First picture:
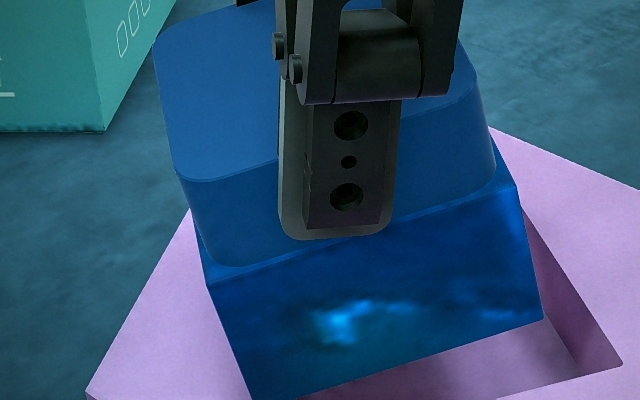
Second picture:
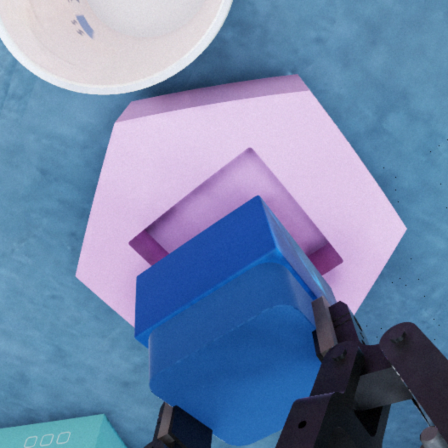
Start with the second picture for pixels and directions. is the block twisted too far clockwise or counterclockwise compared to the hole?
clockwise
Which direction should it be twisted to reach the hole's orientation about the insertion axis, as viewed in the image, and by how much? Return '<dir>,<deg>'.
counterclockwise,4
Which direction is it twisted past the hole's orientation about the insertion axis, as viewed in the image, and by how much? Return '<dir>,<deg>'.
clockwise,4
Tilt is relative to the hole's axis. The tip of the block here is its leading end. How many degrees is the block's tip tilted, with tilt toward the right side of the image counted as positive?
-6°
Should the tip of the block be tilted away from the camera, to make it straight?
Yes
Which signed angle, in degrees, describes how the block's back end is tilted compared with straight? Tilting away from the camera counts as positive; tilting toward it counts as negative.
+6°
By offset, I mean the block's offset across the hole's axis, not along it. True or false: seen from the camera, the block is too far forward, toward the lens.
False
